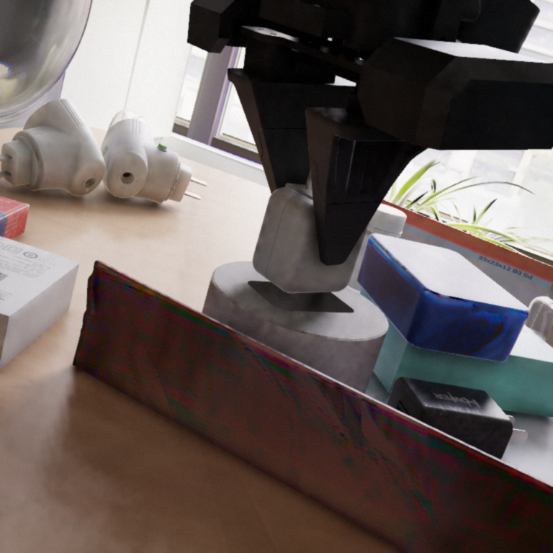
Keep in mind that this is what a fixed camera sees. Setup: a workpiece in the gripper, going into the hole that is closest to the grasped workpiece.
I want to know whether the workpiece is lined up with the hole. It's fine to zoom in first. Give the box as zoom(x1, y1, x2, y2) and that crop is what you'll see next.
zoom(170, 140, 400, 370)
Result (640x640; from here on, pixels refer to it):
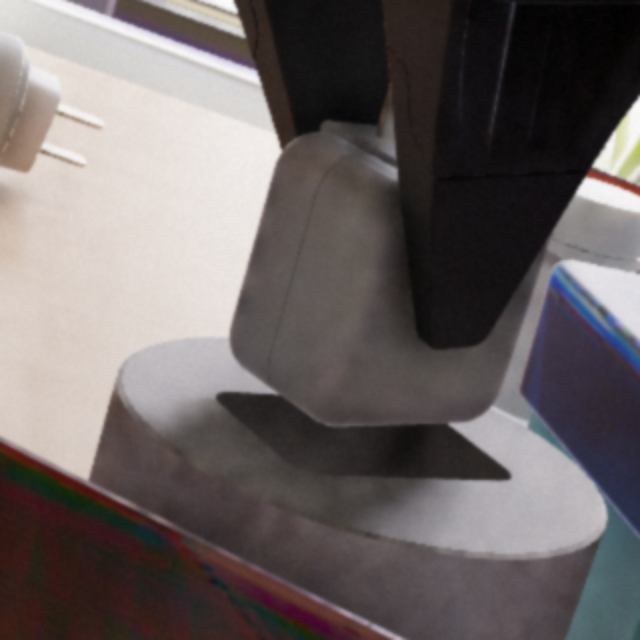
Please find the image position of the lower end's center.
(355, 397)
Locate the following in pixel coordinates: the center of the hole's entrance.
(364, 436)
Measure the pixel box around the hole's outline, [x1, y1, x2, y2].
[204, 390, 523, 481]
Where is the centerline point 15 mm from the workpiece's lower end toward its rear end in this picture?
(380, 313)
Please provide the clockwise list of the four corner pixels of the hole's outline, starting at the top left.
(204, 390), (420, 402), (523, 481), (300, 474)
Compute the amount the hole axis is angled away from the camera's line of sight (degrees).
71
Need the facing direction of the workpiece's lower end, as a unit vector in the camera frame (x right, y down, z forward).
[-0.27, 0.91, 0.32]
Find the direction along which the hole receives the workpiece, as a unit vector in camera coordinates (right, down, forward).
[-0.27, 0.91, 0.31]
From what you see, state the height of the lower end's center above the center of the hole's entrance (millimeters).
3
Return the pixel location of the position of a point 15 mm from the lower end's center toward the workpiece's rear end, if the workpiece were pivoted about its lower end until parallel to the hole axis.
(381, 313)
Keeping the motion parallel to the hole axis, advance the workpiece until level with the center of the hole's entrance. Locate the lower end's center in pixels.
(349, 416)
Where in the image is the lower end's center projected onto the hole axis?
(370, 417)
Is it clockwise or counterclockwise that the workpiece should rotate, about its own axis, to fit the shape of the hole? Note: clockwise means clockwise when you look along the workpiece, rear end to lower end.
Clockwise
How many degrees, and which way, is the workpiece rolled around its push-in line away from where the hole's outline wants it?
7° counterclockwise.
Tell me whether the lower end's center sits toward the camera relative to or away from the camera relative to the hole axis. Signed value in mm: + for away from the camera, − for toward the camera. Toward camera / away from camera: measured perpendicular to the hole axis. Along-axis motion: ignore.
8
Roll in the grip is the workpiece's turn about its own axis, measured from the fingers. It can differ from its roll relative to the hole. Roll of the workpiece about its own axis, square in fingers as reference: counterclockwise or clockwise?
Counterclockwise
